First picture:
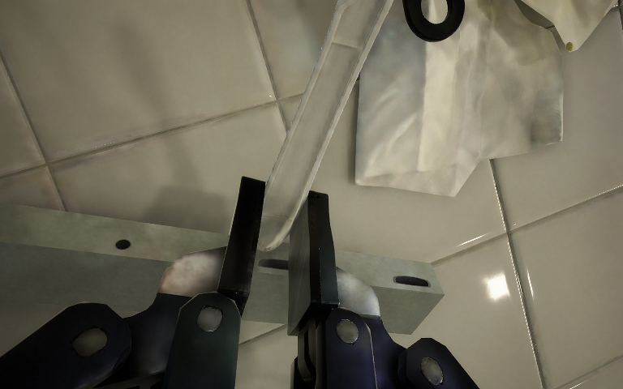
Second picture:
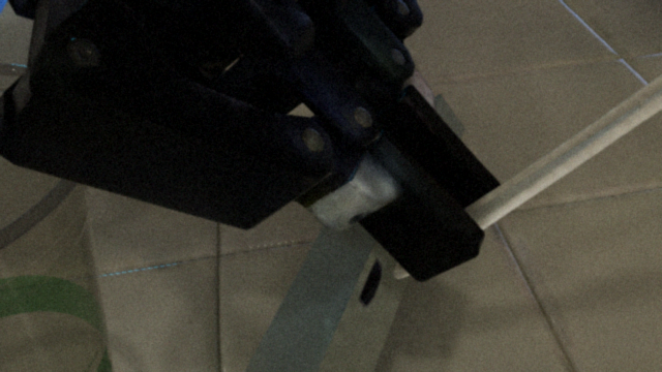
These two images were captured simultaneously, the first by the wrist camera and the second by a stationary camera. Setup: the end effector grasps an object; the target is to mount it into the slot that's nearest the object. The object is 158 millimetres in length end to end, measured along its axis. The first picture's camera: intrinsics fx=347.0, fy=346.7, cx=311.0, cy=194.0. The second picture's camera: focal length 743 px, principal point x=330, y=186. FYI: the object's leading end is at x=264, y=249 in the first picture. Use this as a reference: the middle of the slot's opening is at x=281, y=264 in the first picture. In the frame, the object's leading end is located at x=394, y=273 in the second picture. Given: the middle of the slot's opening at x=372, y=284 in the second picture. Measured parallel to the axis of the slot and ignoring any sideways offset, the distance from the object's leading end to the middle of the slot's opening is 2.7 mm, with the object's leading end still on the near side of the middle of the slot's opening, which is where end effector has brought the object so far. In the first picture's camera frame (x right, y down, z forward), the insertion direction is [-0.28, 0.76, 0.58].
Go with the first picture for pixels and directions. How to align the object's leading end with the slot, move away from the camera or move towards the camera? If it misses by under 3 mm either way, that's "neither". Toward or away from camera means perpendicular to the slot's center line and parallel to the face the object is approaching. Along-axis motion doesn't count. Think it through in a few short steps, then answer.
The first picture: leading end at x=264, y=249, slot at x=281, y=264
The second picture: leading end at x=394, y=273, slot at x=372, y=284
Let g be the gap along the axis, d the offset away from the first picture's camera, and s the offset to the right in the first picture
s ≈ -7.8 mm
In the first picture it looks 3.1 mm out along the axis: 0.67 g + 0.74 d + 0.03 s = 3.1
In the second picture it looks -0.9 mm across the axis (down is positive): 0.93 d + 0.36 s = -0.9
Solving: g = 2.7 mm, d = 2.1 mm
So: neither
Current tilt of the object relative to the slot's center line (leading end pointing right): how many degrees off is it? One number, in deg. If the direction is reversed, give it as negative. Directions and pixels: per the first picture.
-3
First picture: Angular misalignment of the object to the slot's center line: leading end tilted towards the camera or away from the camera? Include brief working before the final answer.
If it were straight, the object would be seen about 43° from end-on
It's seen about 29° from end-on
Its back end leans 43 - 29 = 14° towards the camera, so its leading end points away from the camera
So: Away
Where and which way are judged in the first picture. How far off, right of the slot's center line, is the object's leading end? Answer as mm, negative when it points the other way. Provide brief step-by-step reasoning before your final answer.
Leading end at x=264, y=249, slot at x=281, y=264
Gap along the axis ≈ 2.7 mm
Pushed straight in, it lands at x=262, y=254
Its miss has a component of 21.1 px left
Scale that way ≈ 2.71 px/mm
Offset = 21.1 / 2.71 = 7.8 mm
So: -7.8
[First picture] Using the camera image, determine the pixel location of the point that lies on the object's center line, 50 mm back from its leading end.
x=300, y=159
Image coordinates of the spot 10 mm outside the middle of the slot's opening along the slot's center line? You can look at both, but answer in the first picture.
x=288, y=246
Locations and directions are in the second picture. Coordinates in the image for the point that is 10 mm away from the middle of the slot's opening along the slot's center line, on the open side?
x=400, y=274
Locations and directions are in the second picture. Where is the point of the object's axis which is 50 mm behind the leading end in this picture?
x=525, y=183
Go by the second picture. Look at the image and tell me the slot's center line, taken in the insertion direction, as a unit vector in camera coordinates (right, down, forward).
[-0.72, 0.33, 0.61]
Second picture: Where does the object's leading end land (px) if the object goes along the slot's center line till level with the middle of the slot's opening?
x=387, y=275
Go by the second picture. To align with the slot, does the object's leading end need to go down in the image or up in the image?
Down
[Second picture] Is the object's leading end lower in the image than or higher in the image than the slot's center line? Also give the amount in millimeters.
Higher, 0.9 mm
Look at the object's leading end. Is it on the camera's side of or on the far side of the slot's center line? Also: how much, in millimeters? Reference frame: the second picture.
Far side, 8.0 mm
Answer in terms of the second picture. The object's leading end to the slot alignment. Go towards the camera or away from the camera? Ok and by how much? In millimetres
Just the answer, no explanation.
Towards, 8.0 mm
